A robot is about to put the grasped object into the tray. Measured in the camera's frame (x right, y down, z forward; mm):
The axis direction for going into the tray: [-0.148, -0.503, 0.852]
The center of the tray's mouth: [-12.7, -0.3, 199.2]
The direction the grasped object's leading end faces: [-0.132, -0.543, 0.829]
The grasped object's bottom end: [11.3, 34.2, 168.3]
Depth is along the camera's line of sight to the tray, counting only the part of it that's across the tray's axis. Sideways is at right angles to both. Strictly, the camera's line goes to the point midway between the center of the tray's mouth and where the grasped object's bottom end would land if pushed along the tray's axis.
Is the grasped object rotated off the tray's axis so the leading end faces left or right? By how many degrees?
1° right
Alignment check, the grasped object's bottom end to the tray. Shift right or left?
left
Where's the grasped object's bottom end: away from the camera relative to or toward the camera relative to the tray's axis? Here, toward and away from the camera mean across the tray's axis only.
away
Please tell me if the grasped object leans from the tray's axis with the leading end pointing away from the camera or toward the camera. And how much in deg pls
2° toward
